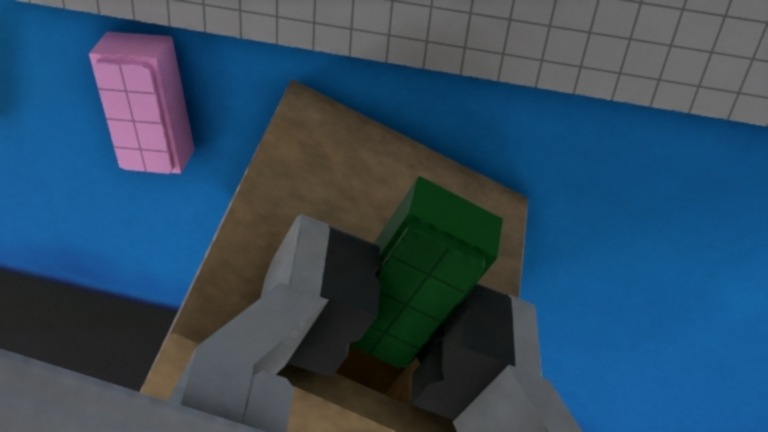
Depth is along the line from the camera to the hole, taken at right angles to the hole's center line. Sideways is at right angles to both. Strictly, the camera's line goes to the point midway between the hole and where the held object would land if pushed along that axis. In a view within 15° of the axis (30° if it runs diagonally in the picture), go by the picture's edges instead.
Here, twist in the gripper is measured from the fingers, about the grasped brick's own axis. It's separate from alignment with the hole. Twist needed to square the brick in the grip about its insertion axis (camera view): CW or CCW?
CCW
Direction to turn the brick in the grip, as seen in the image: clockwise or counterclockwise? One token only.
counterclockwise
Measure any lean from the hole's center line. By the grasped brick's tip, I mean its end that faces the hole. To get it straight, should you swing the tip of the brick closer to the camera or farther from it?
farther
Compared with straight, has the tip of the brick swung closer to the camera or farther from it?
closer
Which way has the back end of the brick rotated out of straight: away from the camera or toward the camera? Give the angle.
Away from the camera, 2°
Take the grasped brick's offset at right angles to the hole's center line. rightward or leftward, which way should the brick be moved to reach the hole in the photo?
rightward
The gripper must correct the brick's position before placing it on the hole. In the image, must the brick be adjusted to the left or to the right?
To the right
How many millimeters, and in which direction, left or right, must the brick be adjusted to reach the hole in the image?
2.4 mm, right
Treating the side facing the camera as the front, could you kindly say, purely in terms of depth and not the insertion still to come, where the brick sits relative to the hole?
Behind it
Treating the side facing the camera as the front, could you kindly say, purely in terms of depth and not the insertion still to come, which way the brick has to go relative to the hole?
Toward the front
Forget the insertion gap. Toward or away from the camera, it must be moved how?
Toward the camera
